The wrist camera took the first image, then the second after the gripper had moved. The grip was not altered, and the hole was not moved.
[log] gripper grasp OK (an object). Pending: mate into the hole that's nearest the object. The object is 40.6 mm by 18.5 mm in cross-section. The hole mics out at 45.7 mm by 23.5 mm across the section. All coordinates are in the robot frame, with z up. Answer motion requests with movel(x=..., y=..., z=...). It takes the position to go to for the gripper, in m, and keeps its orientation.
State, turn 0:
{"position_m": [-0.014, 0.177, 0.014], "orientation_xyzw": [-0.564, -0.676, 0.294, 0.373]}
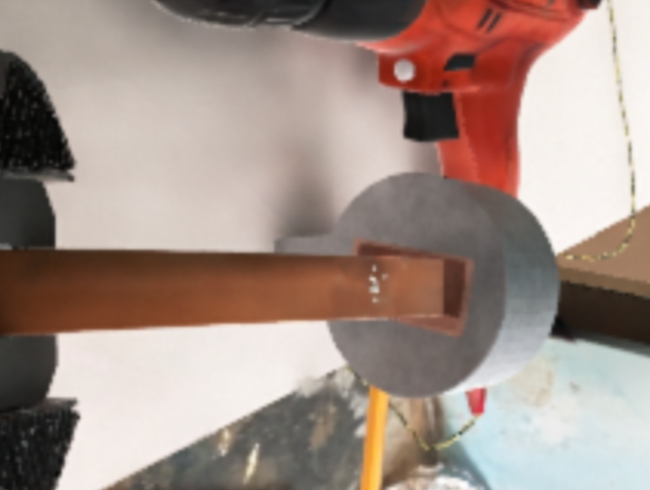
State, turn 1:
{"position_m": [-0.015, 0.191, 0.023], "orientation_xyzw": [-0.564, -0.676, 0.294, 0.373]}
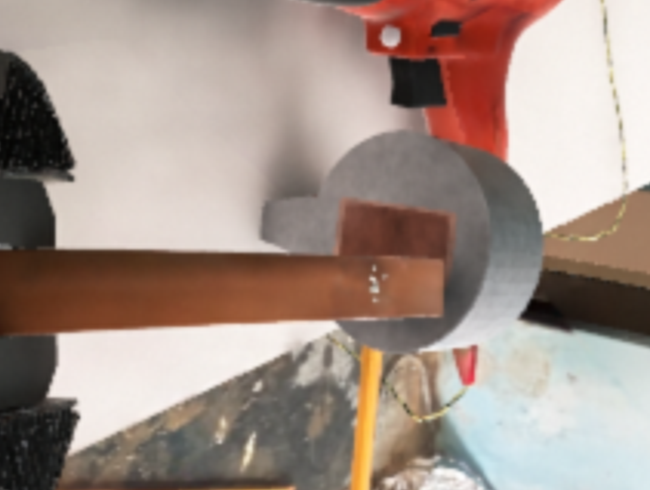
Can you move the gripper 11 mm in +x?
movel(x=-0.004, y=0.191, z=0.023)
